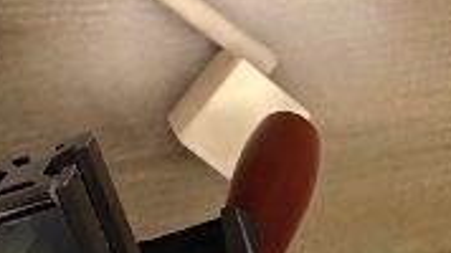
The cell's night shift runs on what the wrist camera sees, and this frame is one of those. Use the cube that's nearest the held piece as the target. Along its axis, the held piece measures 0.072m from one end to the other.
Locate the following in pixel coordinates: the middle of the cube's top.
(248, 127)
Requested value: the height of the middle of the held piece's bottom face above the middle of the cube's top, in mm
19.4
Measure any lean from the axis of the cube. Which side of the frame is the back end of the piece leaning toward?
Left
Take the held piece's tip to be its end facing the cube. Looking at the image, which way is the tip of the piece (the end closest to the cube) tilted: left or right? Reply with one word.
right
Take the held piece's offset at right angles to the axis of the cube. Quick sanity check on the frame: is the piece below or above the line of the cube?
Above
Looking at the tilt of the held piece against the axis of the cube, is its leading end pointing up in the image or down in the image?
up
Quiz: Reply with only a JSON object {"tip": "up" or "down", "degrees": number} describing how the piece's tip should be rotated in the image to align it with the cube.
{"tip": "down", "degrees": 17.2}
